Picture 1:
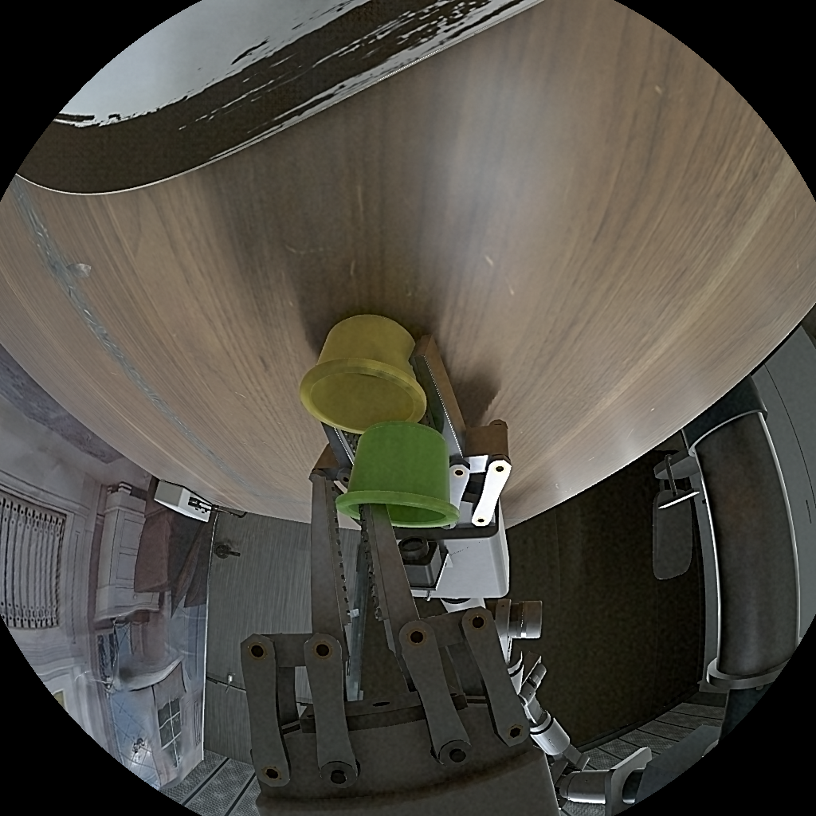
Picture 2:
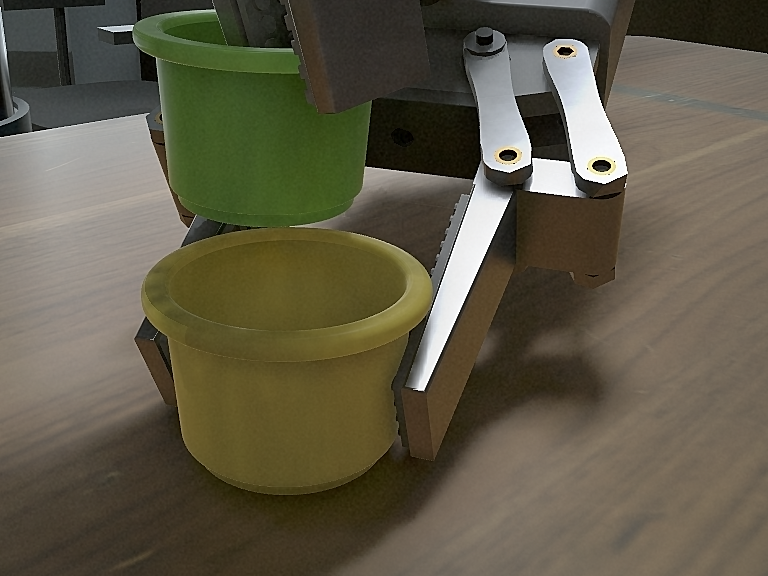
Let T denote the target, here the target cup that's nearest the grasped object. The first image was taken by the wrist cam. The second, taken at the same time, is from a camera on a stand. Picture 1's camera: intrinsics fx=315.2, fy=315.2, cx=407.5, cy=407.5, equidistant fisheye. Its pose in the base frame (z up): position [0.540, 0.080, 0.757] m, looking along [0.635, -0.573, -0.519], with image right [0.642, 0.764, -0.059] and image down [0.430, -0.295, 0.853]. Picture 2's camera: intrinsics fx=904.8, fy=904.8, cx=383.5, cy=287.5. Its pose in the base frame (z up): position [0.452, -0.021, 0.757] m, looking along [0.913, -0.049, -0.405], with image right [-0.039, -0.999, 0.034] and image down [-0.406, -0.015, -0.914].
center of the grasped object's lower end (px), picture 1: (404, 440)
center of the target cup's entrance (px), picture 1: (361, 406)
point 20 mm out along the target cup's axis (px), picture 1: (354, 449)
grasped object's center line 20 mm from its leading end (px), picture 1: (399, 483)
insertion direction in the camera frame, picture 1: [0.06, -0.85, 0.52]
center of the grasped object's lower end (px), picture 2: (267, 196)
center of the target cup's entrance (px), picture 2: (288, 276)
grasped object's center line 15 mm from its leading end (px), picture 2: (267, 125)
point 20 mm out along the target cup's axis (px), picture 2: (287, 174)
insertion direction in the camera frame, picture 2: [-0.03, 0.91, 0.40]
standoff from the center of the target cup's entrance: 8.5 mm
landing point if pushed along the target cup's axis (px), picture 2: (267, 234)
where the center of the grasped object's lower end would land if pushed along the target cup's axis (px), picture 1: (405, 423)
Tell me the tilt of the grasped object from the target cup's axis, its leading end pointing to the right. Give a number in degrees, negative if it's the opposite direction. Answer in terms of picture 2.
-1
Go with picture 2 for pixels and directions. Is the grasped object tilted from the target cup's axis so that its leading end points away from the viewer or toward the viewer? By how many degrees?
1° away
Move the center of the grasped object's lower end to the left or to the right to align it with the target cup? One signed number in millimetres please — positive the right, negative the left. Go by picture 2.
4.0
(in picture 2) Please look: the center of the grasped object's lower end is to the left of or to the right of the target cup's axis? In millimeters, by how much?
4.0 mm left
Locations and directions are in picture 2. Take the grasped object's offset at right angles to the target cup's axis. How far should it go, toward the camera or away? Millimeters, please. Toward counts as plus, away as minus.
+22.6 mm
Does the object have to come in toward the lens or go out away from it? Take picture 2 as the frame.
in
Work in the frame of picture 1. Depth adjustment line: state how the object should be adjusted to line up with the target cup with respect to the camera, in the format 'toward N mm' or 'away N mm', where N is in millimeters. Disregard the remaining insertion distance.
toward 11.0 mm
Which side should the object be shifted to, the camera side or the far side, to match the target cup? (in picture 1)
The camera side, 11.0 mm.
